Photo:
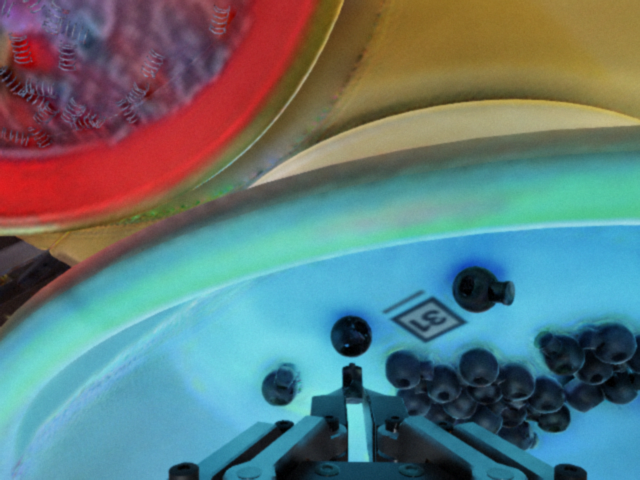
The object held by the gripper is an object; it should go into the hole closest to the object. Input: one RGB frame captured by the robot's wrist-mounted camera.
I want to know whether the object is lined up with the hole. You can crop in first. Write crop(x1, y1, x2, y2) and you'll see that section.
crop(320, 340, 420, 440)
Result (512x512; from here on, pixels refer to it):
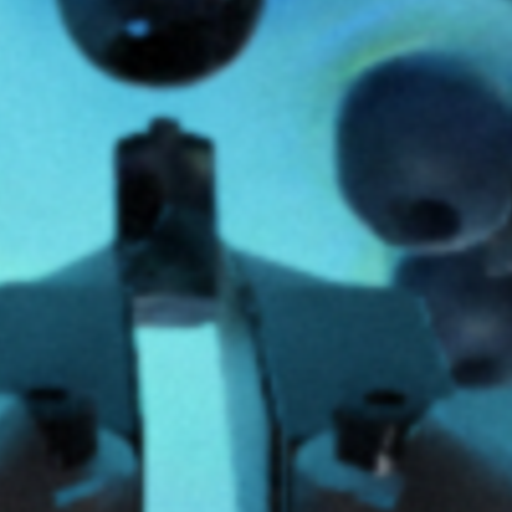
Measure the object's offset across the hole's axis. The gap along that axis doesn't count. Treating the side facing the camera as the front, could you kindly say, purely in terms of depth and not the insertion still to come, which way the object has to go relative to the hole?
Toward the back
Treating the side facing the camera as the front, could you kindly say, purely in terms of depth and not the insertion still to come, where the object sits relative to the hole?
In front of it
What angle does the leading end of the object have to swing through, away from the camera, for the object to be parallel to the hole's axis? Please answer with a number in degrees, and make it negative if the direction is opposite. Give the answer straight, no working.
+11.9
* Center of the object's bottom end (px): (163,122)
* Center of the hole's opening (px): (160,51)
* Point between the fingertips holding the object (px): (166,262)
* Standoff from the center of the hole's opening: 8 mm
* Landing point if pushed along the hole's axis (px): (162,40)
